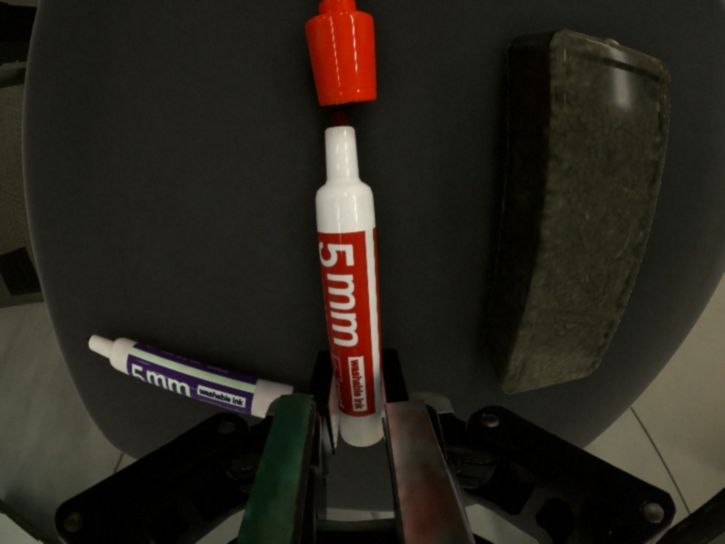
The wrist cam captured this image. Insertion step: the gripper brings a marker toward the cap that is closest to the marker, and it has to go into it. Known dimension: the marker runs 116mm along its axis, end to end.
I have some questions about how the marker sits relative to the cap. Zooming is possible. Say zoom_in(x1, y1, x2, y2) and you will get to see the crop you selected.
zoom_in(280, 80, 440, 240)
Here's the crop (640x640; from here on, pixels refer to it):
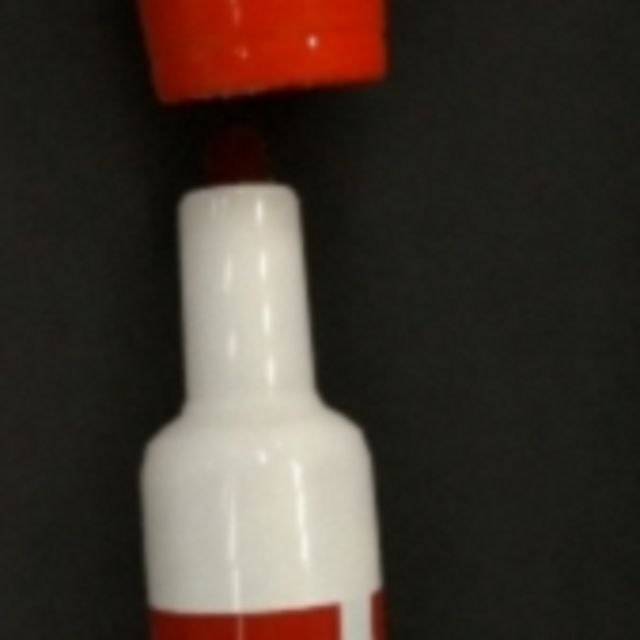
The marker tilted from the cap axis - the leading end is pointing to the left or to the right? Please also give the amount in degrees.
Right, 3°
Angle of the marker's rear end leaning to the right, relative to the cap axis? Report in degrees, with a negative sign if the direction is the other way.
-3
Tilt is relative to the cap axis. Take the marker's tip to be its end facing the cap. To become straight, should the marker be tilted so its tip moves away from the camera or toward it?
It should be tilted so its tip moves toward the camera.
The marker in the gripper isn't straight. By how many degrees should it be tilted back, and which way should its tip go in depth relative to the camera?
12°, tip toward the camera
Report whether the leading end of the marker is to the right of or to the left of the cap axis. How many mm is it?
Left, 3 mm
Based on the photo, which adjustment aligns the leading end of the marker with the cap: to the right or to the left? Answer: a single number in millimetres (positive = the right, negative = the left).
3
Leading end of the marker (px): [233, 127]
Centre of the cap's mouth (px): [272, 89]
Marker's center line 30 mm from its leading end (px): [260, 526]
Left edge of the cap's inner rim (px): [172, 102]
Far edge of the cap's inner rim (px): [270, 91]
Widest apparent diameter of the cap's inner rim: 201 px
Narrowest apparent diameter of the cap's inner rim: 5 px
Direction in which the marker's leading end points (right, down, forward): [-0.06, -0.96, -0.29]
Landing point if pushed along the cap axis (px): [229, 96]
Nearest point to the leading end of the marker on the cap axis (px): [276, 123]
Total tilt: 13°
